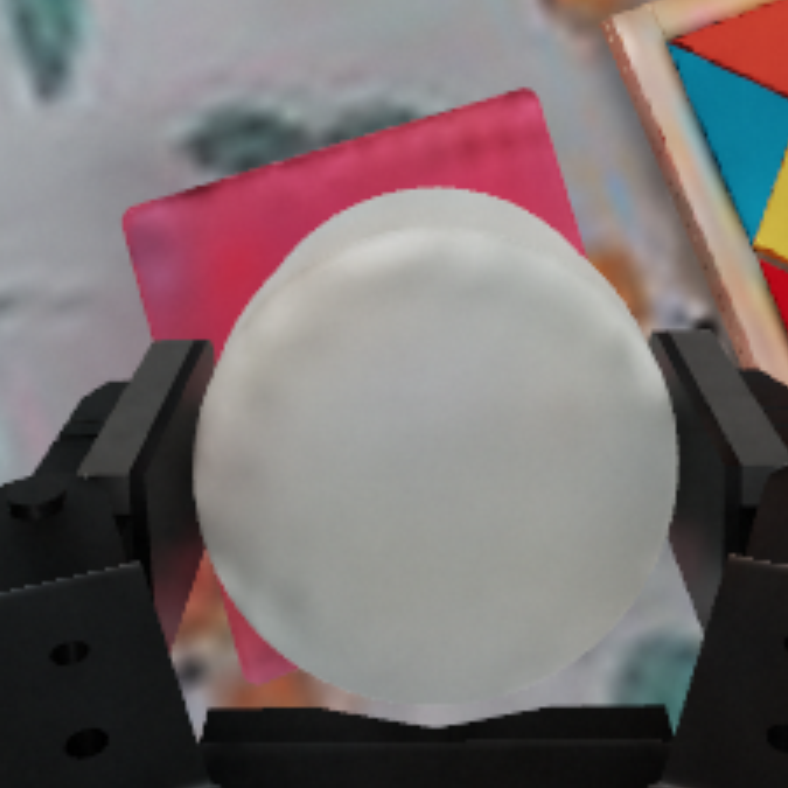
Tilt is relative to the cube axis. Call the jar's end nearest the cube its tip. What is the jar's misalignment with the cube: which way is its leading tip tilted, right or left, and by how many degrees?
Right, 10 degrees
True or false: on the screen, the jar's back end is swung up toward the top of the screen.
False
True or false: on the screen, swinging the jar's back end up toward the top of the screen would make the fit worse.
False
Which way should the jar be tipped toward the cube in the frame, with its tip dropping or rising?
dropping
